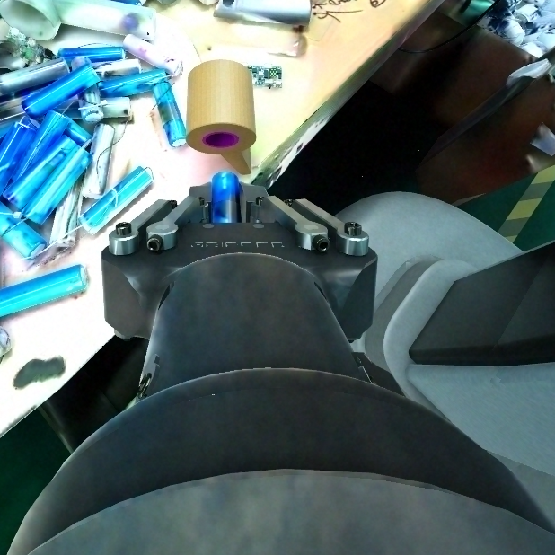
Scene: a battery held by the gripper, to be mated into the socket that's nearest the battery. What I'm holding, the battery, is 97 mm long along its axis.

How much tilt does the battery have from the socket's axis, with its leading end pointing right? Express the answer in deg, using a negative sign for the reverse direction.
0

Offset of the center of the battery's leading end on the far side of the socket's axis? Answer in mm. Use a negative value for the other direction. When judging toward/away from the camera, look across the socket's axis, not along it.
3

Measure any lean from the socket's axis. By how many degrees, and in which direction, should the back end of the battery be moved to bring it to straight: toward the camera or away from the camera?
15°, away from the camera

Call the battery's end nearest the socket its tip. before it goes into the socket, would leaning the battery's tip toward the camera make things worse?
no

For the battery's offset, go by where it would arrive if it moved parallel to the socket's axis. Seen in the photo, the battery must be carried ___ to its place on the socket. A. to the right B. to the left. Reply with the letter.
B

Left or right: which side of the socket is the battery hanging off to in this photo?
right
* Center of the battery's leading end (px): [225, 178]
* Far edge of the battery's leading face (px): [225, 186]
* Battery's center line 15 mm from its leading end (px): [225, 198]

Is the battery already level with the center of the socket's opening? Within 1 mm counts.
No
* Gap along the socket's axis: 27 mm
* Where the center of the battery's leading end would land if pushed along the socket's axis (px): [224, 142]
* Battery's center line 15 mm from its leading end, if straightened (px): [225, 200]
